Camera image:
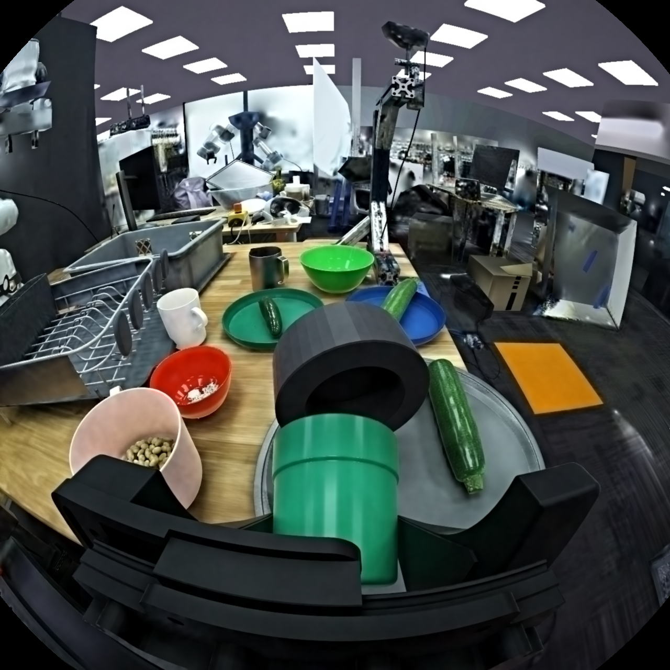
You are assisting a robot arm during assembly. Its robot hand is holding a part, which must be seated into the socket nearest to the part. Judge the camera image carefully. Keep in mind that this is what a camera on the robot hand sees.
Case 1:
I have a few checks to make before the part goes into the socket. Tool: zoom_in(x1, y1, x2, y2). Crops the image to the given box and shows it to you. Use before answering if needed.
zoom_in(200, 290, 490, 580)
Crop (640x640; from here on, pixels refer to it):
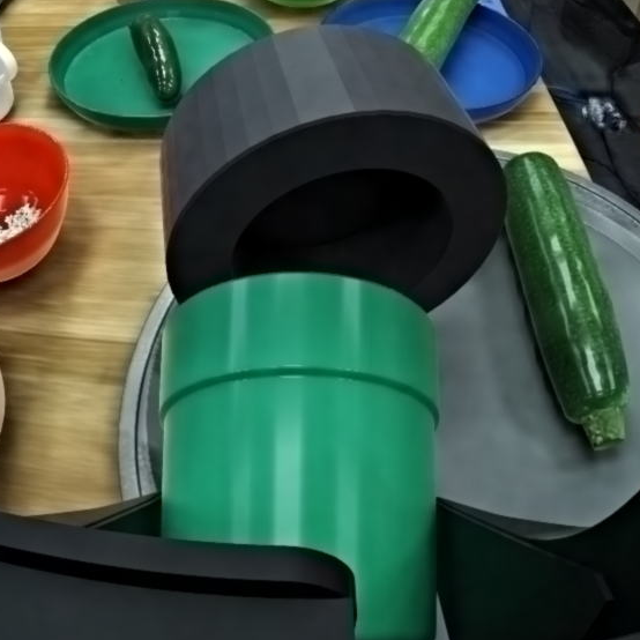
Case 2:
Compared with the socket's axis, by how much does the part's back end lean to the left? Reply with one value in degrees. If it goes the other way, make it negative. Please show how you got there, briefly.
Leading end at (299, 351)
50 mm back along its center line: (298, 525)
If it were straight, that would be at (342, 519)
The difference has a component of 44.1 px to the left
At about 4.27 px/mm, that's 44.1 / 4.27 = 10.3 mm
Its back end leans asin(10.3 / 50) = 12° that way, so its leading end points to the right
=> 12
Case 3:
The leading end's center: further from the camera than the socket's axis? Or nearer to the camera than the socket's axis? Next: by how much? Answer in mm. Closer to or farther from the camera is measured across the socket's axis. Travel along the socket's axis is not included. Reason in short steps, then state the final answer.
Leading end at (299, 351), socket at (345, 255)
Gap along the axis ≈ 39.5 mm
Pushed straight in, it lands at (274, 247)
Its miss has a component of 27.0 px nearer to the camera
Scale that way ≈ 1.97 px/mm
Offset = 27.0 / 1.97 = 13.7 mm
=> Nearer, 13.7 mm
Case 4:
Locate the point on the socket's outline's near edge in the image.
(327, 175)
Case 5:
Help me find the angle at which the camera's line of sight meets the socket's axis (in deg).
52°
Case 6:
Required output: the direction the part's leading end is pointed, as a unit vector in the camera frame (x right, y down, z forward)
[0.01, -0.61, 0.80]
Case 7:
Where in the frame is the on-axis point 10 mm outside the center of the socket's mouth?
(353, 278)
